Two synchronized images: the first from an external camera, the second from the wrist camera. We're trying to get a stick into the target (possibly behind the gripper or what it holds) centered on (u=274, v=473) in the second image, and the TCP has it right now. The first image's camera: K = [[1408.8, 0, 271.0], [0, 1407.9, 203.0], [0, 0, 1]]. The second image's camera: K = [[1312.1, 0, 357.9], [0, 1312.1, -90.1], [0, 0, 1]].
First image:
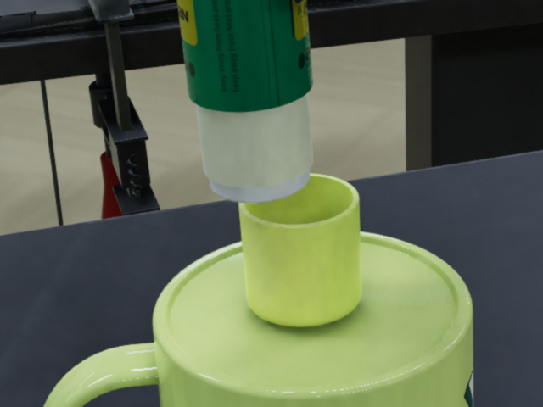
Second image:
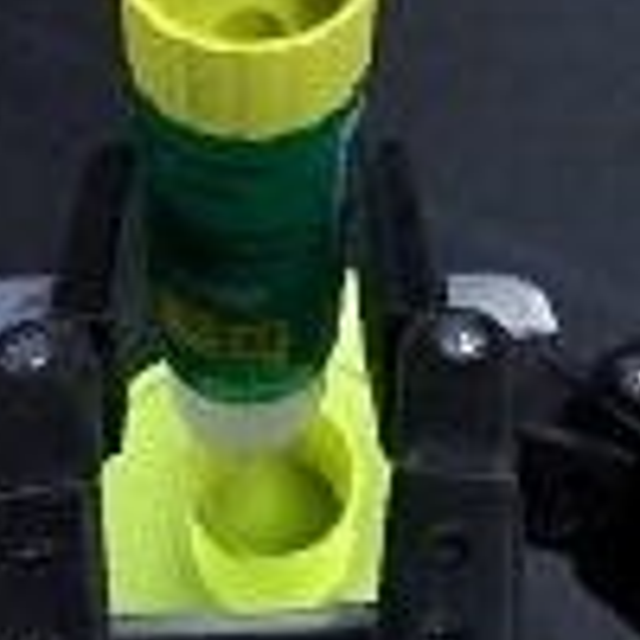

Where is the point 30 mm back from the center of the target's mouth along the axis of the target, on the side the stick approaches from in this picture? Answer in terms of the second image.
[274, 398]
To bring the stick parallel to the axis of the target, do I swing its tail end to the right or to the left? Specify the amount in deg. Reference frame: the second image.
1° left
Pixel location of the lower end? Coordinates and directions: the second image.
[248, 387]
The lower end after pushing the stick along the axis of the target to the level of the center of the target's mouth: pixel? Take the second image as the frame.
[249, 410]
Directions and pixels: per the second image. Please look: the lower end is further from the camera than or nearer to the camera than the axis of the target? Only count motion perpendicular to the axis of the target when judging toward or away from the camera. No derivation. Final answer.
Further
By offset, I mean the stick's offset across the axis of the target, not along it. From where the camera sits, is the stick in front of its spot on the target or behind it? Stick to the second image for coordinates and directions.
behind
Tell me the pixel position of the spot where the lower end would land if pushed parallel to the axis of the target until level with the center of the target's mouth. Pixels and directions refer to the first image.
[262, 215]
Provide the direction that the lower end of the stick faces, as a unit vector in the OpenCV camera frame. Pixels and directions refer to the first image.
[0.09, 0.89, 0.45]
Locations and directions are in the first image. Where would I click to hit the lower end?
[260, 181]
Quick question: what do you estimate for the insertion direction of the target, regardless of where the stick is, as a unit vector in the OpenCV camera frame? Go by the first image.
[0.06, 0.89, 0.45]
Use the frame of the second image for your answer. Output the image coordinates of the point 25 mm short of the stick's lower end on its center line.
[248, 315]
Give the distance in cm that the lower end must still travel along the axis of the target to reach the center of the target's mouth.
0.94 cm
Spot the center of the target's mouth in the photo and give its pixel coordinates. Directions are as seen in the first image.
[298, 199]
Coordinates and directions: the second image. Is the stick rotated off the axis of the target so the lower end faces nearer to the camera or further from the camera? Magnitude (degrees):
1° nearer
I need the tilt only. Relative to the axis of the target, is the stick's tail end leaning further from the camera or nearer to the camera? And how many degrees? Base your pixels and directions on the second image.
1° further
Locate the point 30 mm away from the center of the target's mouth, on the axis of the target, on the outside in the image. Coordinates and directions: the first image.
[292, 90]
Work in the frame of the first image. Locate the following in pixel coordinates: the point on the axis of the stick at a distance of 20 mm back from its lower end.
[252, 106]
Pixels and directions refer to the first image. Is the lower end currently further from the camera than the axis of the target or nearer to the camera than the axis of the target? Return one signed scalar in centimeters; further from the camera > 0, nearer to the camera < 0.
-0.76
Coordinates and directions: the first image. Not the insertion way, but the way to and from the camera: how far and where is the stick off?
7.6 mm too close to the camera
